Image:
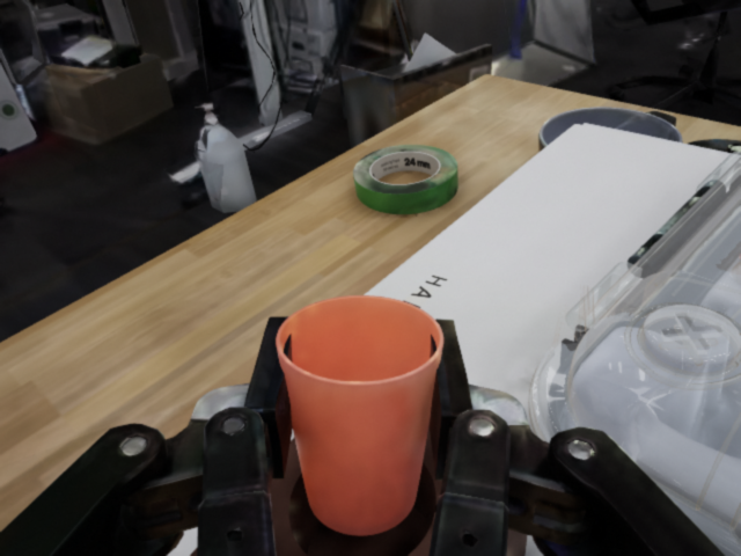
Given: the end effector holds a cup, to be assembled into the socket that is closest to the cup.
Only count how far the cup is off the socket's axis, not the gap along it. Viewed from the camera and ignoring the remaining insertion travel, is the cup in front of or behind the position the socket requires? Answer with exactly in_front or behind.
in_front

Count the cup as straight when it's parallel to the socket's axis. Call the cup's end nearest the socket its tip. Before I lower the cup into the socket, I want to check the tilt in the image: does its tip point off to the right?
No

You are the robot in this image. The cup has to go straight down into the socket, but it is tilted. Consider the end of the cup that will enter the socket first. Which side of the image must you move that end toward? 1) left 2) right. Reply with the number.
2

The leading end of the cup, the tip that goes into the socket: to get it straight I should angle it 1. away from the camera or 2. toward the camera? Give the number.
1

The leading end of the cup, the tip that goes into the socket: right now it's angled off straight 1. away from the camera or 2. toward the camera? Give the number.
2
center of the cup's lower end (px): (362, 494)
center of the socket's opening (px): (362, 499)
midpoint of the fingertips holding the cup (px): (361, 343)
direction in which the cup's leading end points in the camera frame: [0.01, 0.90, 0.43]
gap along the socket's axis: 3.5 mm
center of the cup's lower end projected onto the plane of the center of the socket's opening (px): (363, 501)
